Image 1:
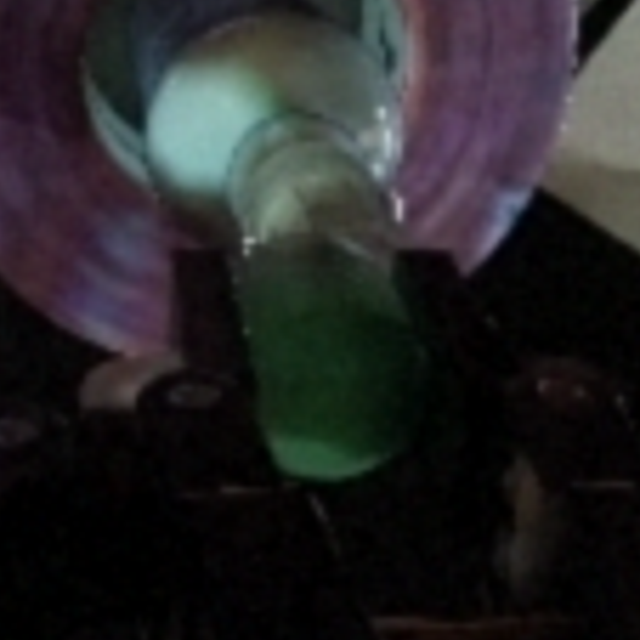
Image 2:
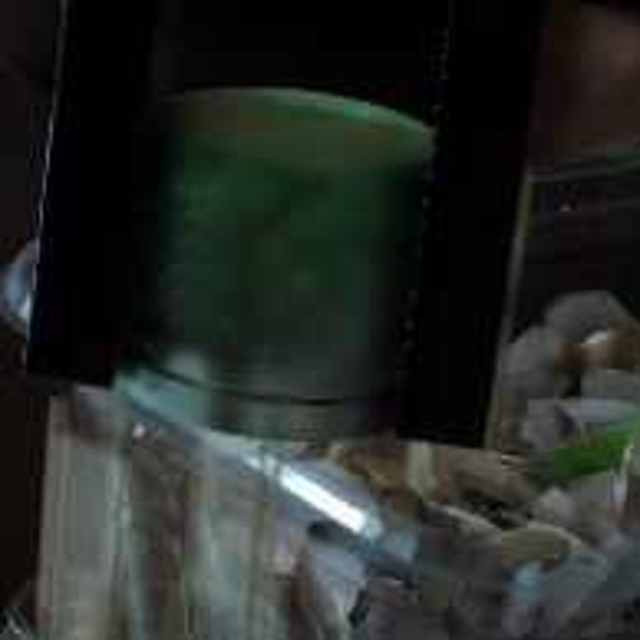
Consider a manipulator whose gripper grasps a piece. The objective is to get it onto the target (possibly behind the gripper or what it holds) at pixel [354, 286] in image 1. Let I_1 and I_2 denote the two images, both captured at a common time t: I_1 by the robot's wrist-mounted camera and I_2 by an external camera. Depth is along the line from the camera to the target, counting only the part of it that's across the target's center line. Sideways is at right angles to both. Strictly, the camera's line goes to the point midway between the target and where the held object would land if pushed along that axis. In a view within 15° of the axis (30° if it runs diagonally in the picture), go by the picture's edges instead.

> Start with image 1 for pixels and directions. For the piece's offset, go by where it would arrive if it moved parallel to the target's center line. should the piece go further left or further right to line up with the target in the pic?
further right
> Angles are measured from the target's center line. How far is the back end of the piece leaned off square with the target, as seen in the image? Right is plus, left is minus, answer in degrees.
-2°
